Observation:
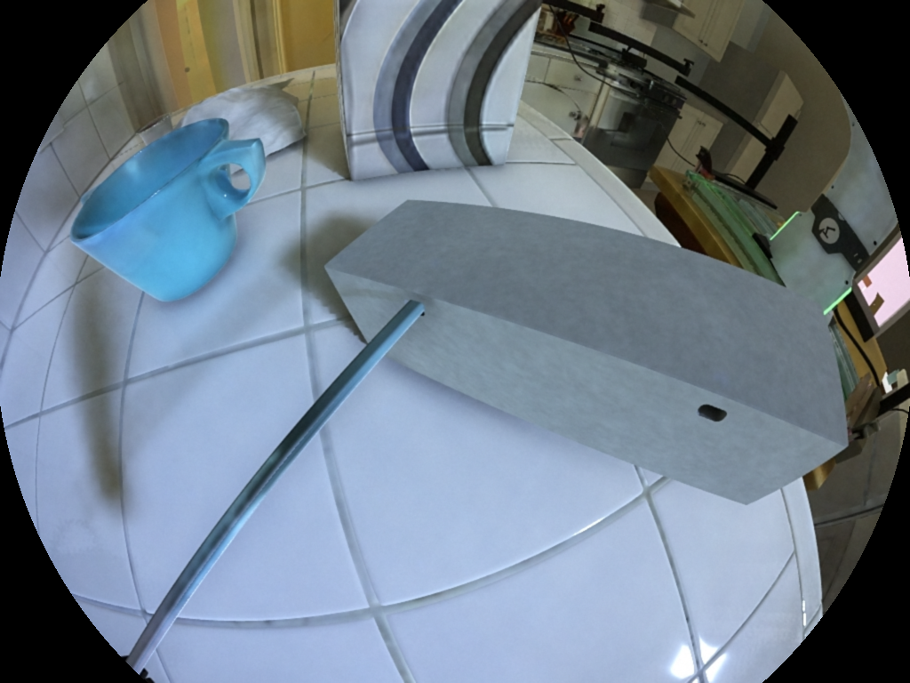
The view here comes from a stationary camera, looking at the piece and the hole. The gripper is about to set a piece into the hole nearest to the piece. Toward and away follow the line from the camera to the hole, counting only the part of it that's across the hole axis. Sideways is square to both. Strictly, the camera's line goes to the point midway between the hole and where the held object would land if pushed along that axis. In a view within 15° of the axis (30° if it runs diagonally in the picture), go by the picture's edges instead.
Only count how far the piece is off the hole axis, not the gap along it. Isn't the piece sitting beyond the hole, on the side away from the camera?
No
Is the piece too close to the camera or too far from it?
Too close
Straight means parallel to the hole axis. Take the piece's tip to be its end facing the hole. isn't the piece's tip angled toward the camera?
no
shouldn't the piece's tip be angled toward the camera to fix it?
yes
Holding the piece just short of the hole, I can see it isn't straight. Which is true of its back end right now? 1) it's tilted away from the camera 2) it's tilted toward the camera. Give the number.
2
